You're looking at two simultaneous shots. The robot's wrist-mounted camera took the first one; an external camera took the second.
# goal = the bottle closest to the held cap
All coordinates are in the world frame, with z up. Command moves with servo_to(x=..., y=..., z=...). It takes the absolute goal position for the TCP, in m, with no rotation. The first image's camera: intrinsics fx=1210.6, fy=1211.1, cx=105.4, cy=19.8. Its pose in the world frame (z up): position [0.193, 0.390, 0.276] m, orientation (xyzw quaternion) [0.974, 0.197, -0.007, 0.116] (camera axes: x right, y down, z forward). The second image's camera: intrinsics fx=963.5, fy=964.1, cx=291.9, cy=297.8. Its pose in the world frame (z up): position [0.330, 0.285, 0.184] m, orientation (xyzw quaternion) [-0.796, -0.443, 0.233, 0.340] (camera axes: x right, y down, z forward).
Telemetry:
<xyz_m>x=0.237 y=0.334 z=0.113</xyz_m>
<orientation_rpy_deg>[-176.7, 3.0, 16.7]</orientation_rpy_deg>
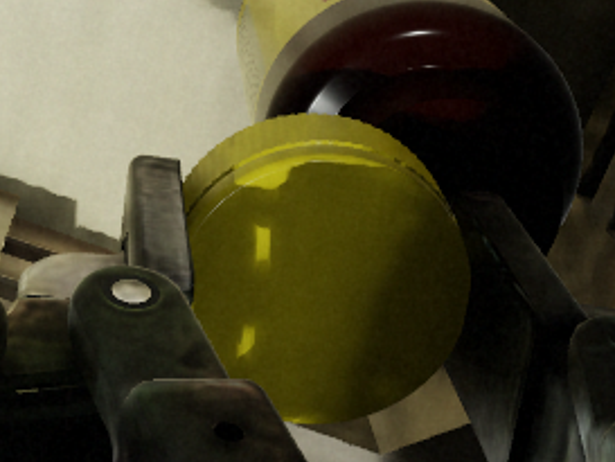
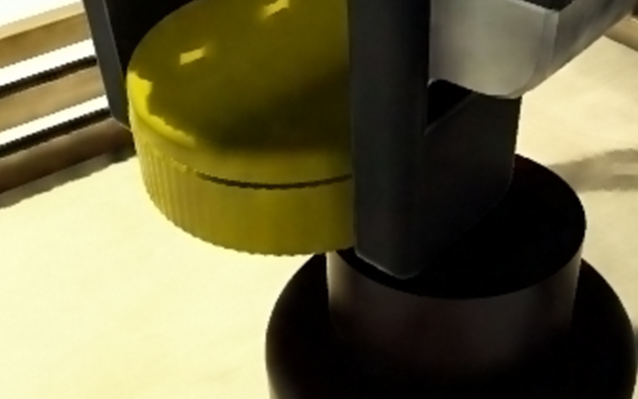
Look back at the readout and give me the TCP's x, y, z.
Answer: x=0.237 y=0.334 z=0.113

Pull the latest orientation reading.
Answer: [-176.7, 3.0, 16.7]
